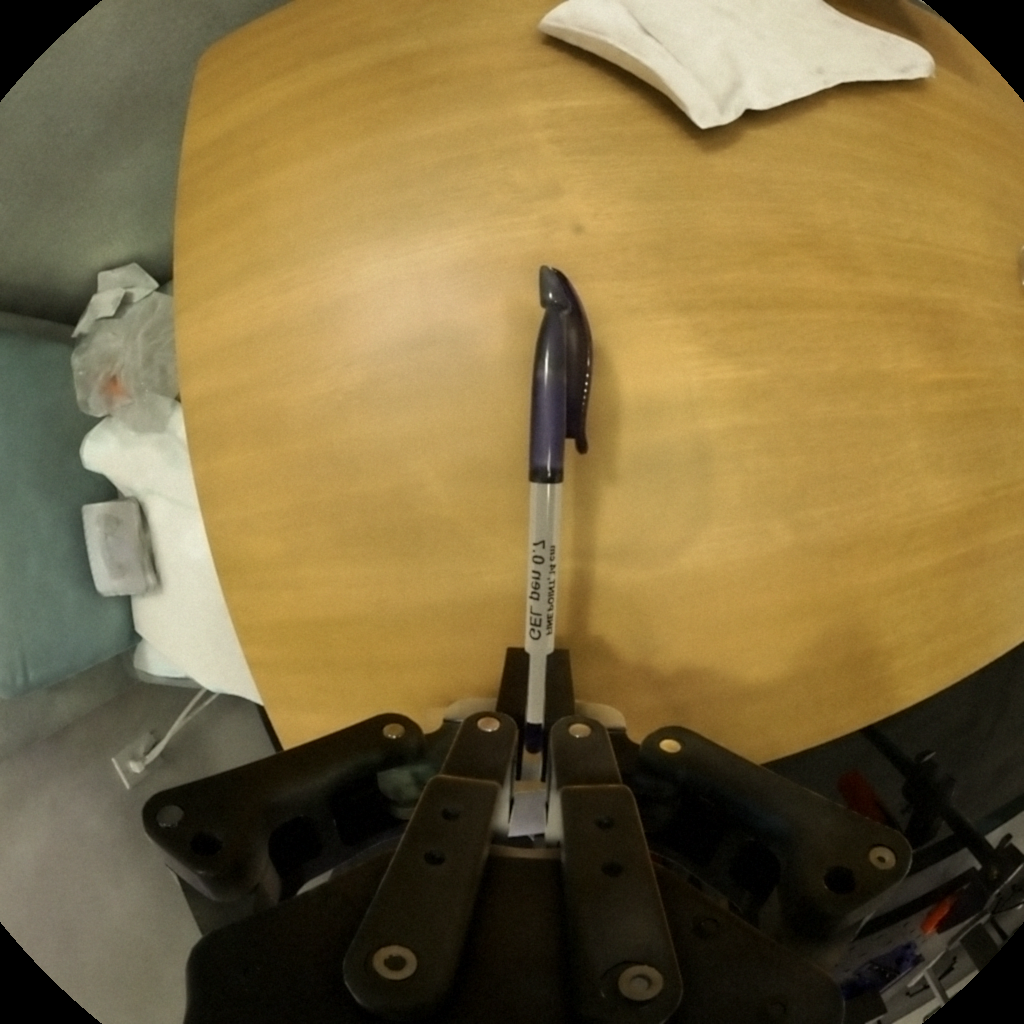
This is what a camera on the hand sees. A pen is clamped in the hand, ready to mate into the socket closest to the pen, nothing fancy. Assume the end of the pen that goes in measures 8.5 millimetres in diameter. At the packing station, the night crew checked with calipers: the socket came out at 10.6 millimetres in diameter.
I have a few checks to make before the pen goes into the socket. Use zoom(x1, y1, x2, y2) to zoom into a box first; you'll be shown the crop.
zoom(480, 660, 610, 790)
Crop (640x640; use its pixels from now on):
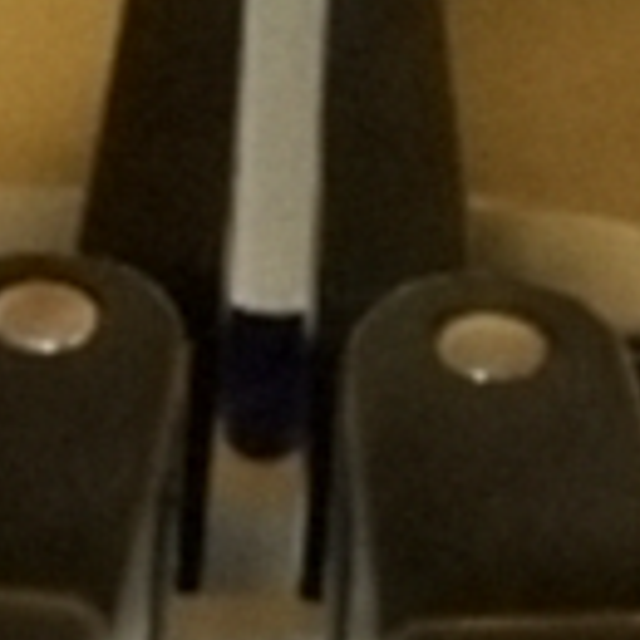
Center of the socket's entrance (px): (227, 544)
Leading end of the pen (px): (262, 449)
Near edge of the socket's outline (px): (222, 597)
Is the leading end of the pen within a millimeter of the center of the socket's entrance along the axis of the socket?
No
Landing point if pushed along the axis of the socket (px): (259, 488)
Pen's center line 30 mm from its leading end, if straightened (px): (292, 77)
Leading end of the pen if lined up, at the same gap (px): (230, 504)
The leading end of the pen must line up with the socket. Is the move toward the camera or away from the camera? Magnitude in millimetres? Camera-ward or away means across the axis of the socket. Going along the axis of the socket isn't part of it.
Toward, 6 mm
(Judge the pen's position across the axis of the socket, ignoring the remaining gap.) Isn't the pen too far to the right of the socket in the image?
Yes
